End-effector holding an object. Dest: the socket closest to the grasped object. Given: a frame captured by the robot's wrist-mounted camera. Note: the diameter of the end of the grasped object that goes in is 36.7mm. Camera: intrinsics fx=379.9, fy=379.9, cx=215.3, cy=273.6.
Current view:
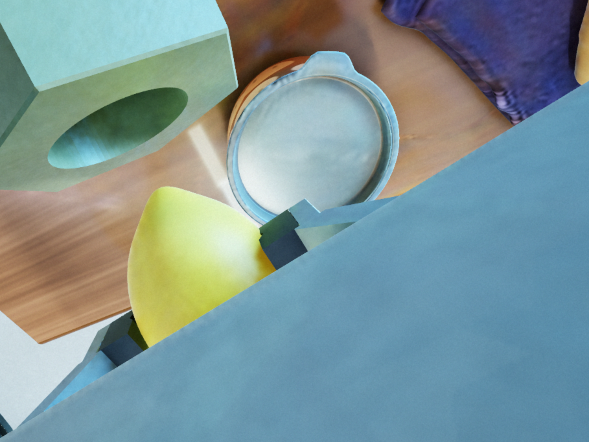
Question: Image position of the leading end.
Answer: (158, 188)
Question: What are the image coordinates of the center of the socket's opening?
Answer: (120, 132)
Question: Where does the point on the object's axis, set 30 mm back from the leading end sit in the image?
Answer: (210, 292)
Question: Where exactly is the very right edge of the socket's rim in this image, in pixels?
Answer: (188, 98)
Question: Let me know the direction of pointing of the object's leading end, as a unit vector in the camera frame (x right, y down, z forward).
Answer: [-0.44, -0.89, -0.08]
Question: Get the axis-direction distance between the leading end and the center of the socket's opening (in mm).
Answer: 16.6 mm
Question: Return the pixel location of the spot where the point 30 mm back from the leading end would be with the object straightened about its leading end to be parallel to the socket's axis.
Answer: (211, 291)
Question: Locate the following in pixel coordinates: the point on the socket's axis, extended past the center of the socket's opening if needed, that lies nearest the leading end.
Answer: (151, 192)
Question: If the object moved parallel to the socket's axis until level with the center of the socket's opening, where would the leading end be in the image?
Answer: (127, 128)
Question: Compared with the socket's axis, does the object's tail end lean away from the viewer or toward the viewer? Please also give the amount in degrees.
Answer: toward, 2 degrees
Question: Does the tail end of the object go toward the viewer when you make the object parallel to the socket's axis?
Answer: no
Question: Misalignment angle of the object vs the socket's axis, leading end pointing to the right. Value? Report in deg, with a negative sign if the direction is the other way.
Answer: 1
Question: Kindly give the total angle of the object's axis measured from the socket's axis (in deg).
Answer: 2 degrees
